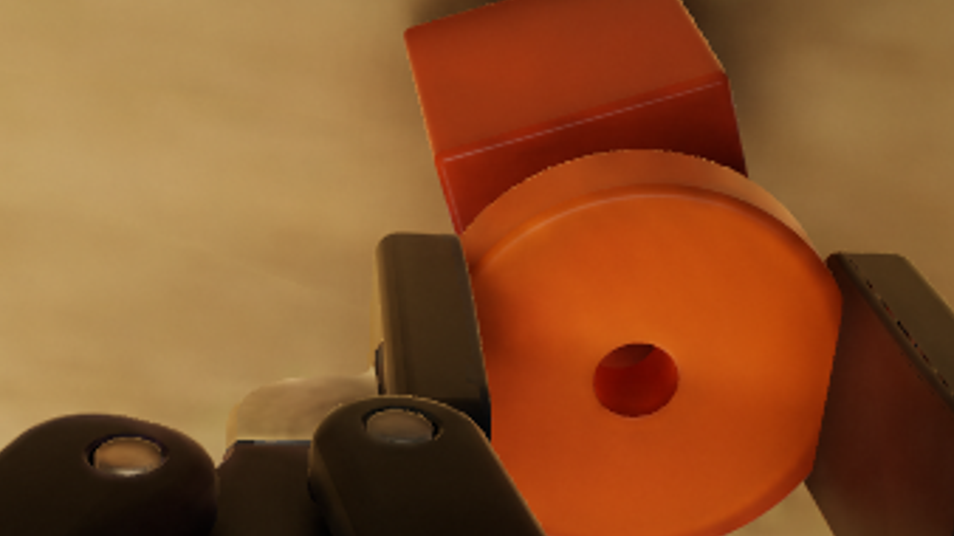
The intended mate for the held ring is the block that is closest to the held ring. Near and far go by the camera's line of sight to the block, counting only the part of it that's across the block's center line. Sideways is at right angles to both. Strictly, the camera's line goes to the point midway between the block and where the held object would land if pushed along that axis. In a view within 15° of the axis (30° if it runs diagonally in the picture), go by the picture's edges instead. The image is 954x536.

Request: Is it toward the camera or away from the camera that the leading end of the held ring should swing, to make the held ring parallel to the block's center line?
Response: Toward
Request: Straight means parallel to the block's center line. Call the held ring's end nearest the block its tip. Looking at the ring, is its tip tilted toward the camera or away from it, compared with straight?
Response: away
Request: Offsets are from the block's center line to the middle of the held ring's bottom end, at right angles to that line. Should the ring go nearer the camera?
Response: Yes
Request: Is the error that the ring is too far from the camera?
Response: Yes
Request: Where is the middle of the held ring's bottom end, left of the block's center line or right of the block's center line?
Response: Left
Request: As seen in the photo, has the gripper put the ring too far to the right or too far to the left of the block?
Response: It has put it too far to the left.
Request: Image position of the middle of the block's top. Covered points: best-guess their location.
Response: [615, 263]
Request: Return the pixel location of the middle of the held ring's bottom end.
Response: [623, 332]
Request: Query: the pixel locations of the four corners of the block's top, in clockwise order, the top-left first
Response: [431, 160], [731, 72], [788, 359], [512, 433]
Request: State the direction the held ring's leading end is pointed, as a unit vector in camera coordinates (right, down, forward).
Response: [0.07, -0.41, 0.91]
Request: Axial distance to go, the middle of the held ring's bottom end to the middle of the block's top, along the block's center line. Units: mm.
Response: 9.3 mm
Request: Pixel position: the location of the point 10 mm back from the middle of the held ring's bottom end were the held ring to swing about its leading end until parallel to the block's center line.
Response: [646, 391]
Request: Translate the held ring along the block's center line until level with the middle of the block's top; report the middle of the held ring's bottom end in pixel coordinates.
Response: [603, 283]
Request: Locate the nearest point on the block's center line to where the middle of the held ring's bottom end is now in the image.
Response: [636, 312]
